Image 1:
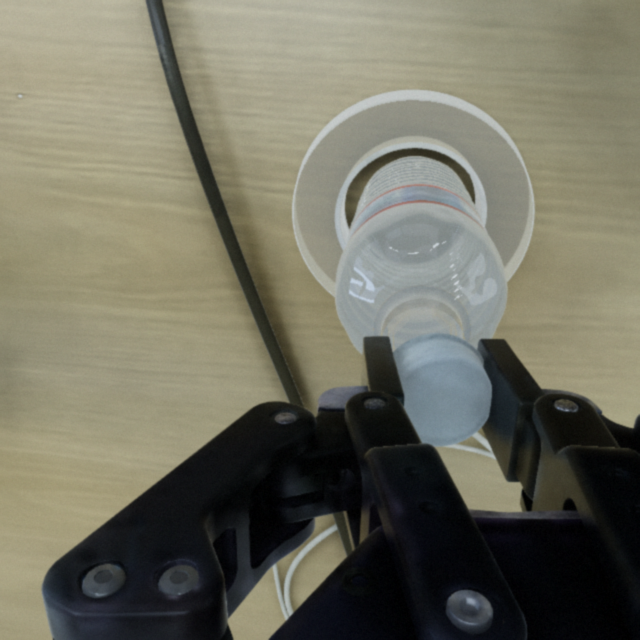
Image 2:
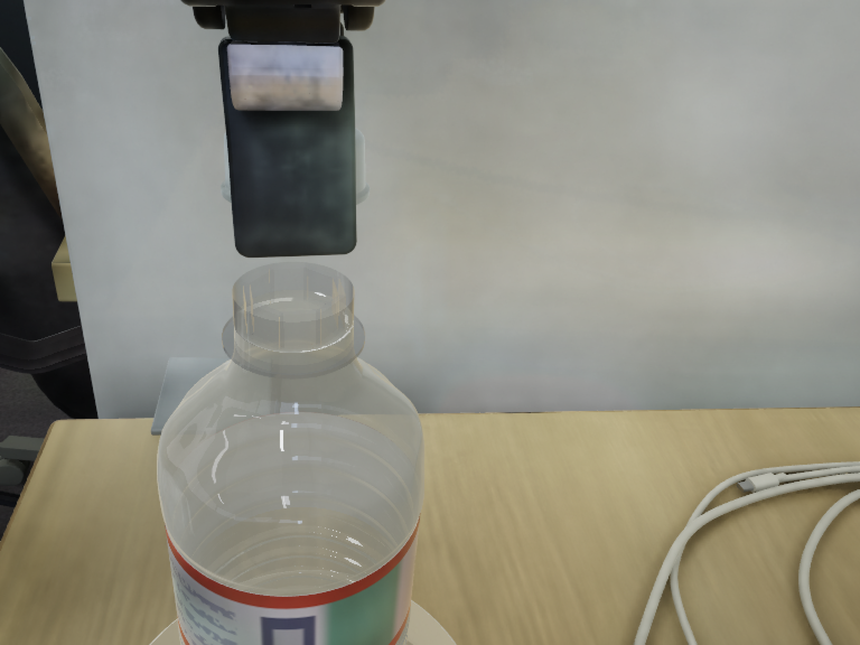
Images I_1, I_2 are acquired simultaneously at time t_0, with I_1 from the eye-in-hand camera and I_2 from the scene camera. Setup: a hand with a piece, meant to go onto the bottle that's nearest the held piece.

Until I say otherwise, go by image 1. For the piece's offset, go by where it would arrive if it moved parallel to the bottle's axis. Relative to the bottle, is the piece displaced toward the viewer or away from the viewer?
Away from the viewer

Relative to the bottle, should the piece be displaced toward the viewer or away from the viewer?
Toward the viewer

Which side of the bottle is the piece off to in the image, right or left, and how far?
Right, 2.2 mm

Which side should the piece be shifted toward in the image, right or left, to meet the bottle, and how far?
Left, 2.2 mm

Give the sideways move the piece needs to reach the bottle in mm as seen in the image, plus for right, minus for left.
-2.2 mm

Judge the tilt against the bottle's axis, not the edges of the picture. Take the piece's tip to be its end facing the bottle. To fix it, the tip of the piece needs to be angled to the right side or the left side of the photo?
It needs to be angled to the right side.

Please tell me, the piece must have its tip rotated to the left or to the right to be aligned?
To the right.

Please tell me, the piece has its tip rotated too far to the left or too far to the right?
Too far to the left.
